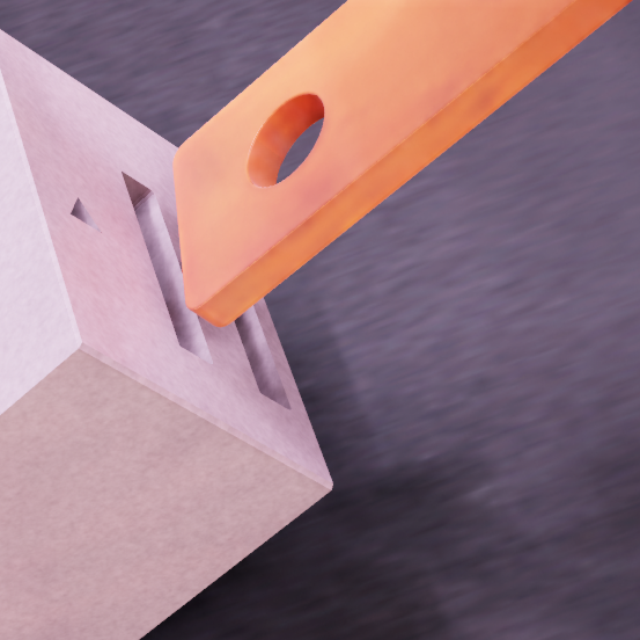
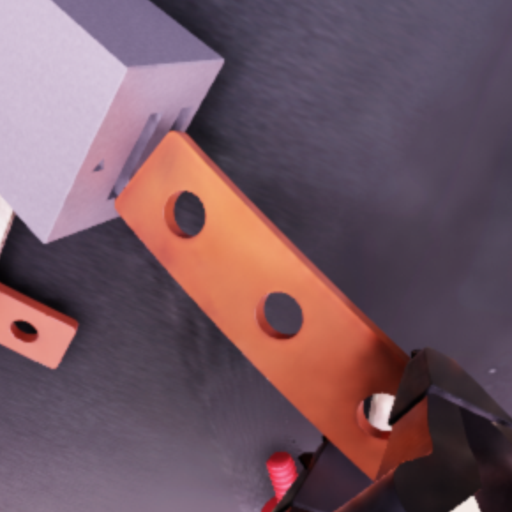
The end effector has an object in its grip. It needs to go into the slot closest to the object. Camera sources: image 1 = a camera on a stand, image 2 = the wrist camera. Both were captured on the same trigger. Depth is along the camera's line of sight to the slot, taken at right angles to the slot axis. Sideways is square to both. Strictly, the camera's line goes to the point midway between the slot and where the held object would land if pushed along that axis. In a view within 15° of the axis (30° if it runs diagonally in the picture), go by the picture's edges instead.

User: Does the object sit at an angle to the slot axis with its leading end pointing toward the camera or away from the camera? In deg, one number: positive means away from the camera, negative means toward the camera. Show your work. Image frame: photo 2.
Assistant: If it were straight, the object would be seen about 67° from end-on
It's seen about 67° from end-on
Its back end leans 67 - 67 = 0°
Answer: 0
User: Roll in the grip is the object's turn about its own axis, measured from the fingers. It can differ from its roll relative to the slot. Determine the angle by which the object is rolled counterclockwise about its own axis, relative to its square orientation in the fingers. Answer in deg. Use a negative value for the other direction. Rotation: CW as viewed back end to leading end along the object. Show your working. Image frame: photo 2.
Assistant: Across its leading end, its midline runs from [117, 203] to [176, 127]
Square in the fingers, that would run from [122, 202] to [170, 128]
So it's rolled about 10° clockwise
Answer: -10
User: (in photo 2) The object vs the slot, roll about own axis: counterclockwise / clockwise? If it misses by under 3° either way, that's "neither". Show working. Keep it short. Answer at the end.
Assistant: Across its leading end, its midline runs from [117, 203] to [176, 127]
Matched to the slot, that would run from [122, 202] to [171, 128]
So it's rolled about 9° clockwise
Answer: clockwise
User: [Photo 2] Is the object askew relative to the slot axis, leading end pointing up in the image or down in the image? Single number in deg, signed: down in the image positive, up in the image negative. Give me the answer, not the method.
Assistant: -6
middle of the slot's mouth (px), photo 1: [166, 265]
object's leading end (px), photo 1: [192, 243]
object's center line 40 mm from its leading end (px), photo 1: [436, 40]
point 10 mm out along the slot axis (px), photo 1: [225, 215]
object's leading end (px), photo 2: [145, 166]
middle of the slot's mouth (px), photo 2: [134, 157]
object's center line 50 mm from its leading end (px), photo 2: [269, 302]
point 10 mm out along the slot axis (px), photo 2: [159, 180]
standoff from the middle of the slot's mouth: 4.4 mm
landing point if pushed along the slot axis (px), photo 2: [134, 156]
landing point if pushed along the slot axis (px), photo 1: [166, 265]
